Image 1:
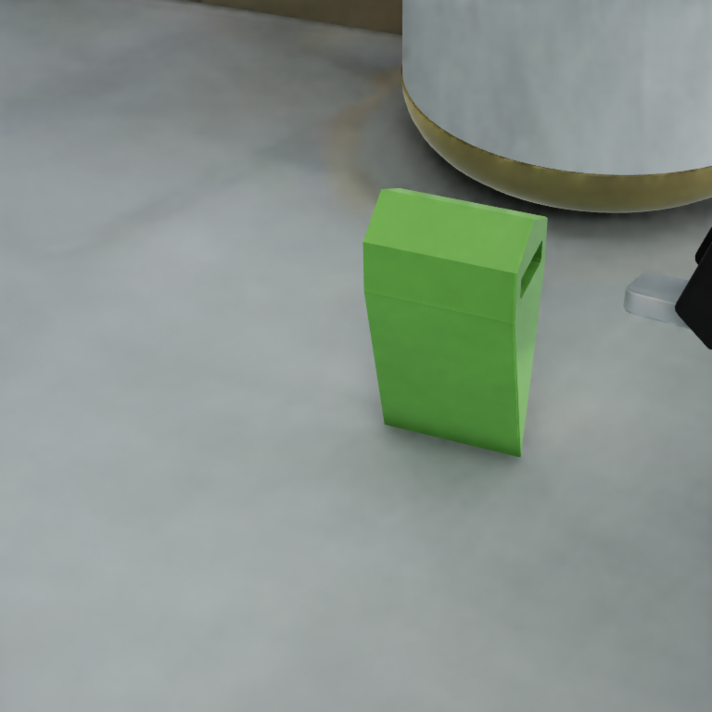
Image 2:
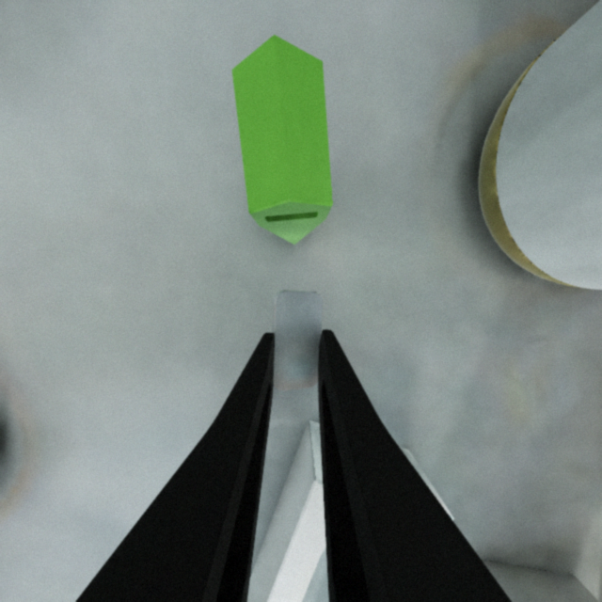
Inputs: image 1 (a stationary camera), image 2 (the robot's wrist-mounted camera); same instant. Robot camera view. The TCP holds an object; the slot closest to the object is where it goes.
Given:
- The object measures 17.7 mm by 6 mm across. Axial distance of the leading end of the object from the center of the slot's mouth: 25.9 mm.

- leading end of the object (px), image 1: (632, 290)
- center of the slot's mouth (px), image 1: (531, 269)
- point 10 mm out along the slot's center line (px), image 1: (569, 277)
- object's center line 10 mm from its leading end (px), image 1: (670, 299)
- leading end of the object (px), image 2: (298, 290)
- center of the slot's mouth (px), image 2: (291, 217)
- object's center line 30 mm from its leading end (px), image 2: (295, 370)
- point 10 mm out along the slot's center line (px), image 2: (294, 246)
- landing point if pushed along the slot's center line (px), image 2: (291, 216)
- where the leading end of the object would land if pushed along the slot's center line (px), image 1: (531, 269)
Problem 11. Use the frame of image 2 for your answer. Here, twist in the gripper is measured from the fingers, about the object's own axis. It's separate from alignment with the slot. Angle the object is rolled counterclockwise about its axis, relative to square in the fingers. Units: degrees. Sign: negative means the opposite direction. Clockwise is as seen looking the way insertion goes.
-15
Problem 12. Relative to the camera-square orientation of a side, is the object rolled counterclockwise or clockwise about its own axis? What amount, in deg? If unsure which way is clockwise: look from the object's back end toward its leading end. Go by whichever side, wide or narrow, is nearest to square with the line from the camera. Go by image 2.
clockwise, 16°
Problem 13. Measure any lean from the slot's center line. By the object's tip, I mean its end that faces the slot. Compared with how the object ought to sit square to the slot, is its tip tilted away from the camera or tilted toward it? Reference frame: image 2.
Away from the camera
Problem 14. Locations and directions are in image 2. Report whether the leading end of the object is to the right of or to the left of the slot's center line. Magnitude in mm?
left, 0.1 mm
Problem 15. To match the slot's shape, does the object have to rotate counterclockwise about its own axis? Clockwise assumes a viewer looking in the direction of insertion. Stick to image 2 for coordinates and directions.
yes
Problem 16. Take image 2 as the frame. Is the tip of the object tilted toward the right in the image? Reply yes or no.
yes
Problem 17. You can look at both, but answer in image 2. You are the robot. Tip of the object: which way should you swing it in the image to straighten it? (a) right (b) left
b
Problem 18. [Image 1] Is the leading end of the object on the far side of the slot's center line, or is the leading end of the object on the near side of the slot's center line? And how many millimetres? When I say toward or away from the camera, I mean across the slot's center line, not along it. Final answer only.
near side, 0.2 mm
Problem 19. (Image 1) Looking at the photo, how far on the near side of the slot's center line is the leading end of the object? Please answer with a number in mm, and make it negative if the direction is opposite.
0.2
